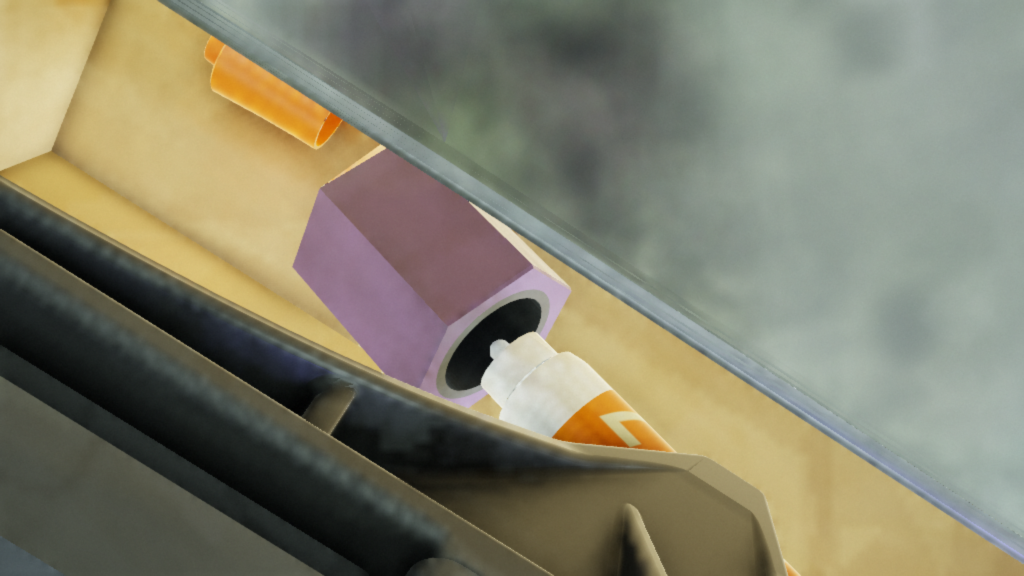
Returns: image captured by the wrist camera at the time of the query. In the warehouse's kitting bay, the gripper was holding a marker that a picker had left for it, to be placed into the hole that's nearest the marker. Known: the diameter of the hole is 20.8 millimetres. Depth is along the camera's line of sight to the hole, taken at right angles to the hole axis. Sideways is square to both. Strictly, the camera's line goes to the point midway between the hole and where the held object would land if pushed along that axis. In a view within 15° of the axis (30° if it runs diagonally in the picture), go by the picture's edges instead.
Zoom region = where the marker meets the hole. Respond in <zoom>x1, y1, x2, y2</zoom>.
<zoom>320, 230, 610, 520</zoom>
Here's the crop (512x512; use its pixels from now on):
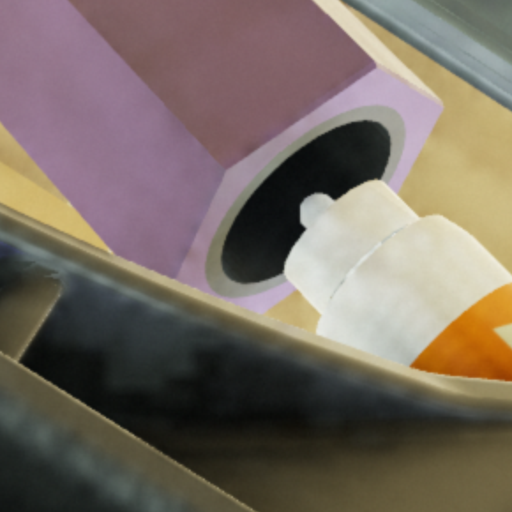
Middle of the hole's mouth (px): (307, 203)
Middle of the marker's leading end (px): (306, 199)
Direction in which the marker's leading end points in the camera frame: [-0.67, -0.66, 0.34]
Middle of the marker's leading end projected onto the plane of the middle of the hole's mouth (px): (292, 185)
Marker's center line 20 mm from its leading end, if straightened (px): (447, 349)
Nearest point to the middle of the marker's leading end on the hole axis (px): (320, 217)
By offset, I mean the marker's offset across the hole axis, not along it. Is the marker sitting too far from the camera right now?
No
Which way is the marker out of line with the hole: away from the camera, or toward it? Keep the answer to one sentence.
It is out of line toward the camera.
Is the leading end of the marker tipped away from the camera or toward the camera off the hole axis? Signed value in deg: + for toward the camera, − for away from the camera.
6
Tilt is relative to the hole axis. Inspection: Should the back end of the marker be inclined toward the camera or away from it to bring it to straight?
The back end should be inclined 6° toward the camera.
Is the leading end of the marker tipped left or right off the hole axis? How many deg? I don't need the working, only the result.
Left, 1°
